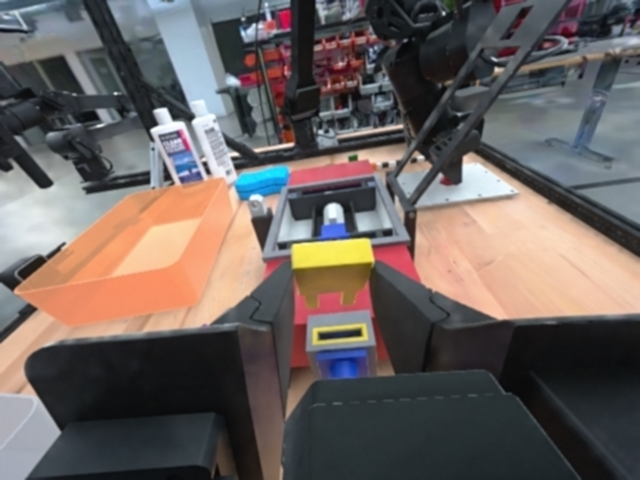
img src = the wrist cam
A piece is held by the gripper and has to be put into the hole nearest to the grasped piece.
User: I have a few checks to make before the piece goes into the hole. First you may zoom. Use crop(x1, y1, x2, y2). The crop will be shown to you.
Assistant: crop(200, 180, 400, 380)
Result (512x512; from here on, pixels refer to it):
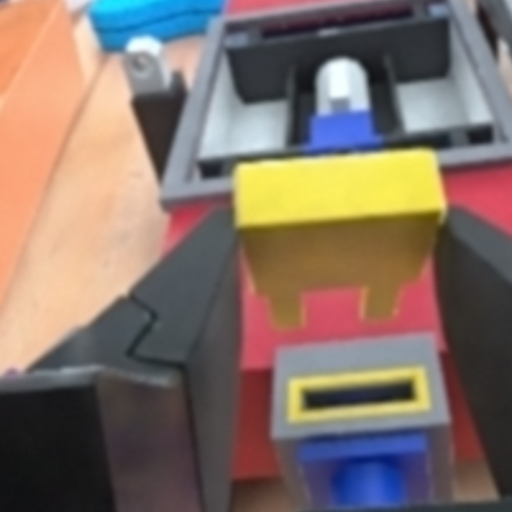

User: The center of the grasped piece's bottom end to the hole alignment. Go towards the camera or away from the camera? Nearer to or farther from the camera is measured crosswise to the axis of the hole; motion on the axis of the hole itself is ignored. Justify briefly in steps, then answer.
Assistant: Bottom at (332, 321), hole at (357, 394)
Gap along the axis ≈ 28.7 mm
Pushed straight in, it lands at (348, 401)
Its miss has a component of 5.0 px towards the camera
Scale that way ≈ 3.53 px/mm
Offset = 5.0 / 3.53 = 1.4 mm
Final answer: Away

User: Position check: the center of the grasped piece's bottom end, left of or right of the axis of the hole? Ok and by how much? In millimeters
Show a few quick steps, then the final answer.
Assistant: Bottom at (332, 321), hole at (357, 394)
Gap along the axis ≈ 28.7 mm
Pushed straight in, it lands at (348, 401)
Its miss has a component of 10.1 px left
Scale that way ≈ 4.1 px/mm
Offset = 10.1 / 4.1 = 2.5 mm
Final answer: Left, 2.5 mm

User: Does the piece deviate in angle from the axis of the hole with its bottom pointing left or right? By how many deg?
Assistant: Left, 5 degrees

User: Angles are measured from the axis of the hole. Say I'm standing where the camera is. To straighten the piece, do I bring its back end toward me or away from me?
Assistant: Away

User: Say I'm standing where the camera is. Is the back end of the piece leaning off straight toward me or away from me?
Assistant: Toward

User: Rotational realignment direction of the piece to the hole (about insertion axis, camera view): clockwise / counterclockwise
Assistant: clockwise

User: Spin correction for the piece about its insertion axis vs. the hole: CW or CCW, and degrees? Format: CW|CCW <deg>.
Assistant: CW 3
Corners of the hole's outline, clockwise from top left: (300, 388), (414, 377), (417, 400), (299, 411)
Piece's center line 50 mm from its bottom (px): (336, 219)
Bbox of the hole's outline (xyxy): [299, 377, 417, 411]
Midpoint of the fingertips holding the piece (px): (335, 236)
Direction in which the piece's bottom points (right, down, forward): [0.02, 0.53, 0.85]
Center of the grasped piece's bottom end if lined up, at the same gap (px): (342, 314)
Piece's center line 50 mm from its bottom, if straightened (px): (293, 132)
